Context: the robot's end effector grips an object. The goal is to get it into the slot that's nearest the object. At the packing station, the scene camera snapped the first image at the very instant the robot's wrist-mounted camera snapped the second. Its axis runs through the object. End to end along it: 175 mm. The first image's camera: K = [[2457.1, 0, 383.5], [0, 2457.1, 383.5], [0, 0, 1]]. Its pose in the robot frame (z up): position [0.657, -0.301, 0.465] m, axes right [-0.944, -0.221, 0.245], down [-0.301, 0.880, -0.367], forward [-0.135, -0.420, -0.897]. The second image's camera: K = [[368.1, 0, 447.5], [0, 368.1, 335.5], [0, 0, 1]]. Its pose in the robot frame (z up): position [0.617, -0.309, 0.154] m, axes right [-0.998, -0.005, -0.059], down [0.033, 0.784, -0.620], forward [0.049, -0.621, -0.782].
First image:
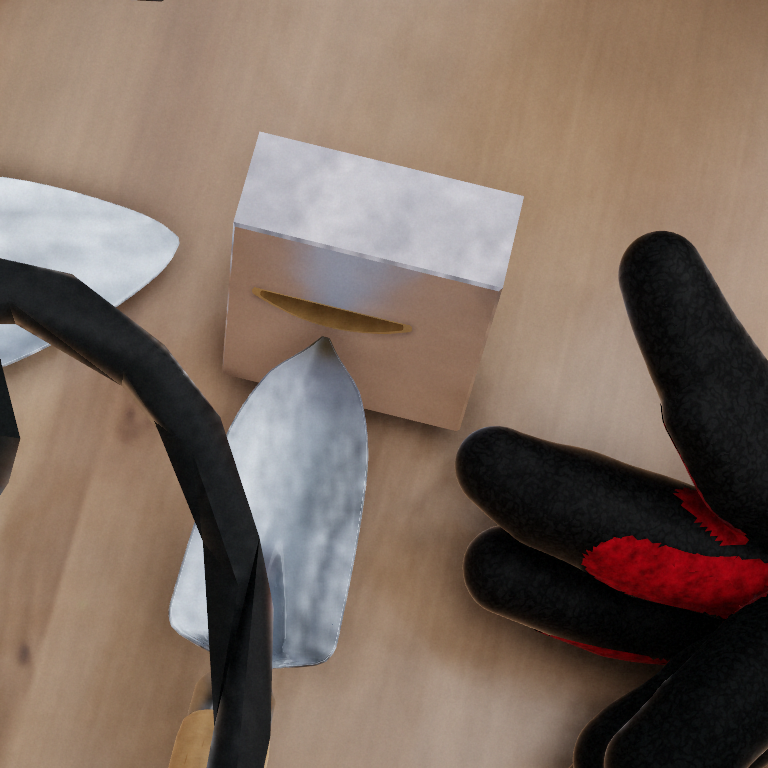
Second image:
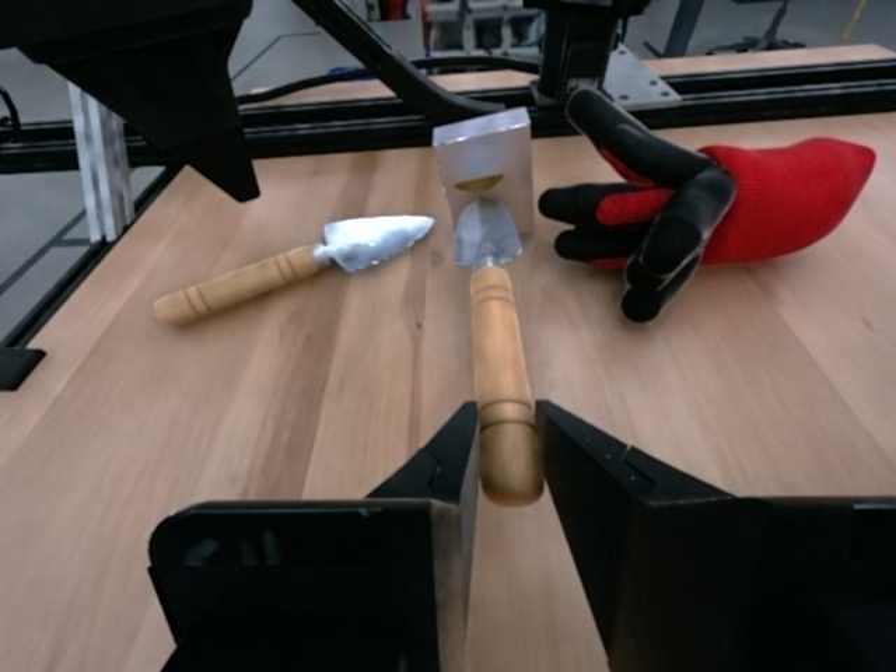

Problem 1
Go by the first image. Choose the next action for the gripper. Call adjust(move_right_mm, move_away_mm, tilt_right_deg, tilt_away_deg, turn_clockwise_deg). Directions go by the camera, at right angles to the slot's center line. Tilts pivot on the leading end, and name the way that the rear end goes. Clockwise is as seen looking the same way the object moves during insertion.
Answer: adjust(-0.1, -6.4, 0, 5, 0)
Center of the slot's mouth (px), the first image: [330, 317]
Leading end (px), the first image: [325, 337]
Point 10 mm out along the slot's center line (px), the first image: [318, 362]
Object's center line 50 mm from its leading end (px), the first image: [268, 561]
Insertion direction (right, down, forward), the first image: [0.22, -0.88, 0.42]
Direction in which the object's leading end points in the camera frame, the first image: [0.20, -0.84, 0.50]
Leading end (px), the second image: [480, 196]
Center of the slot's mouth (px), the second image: [479, 185]
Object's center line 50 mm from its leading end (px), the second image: [485, 243]
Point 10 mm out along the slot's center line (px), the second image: [480, 194]
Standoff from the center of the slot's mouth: 1.4 mm
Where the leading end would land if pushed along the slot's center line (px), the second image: [480, 195]
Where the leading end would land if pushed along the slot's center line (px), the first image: [327, 331]
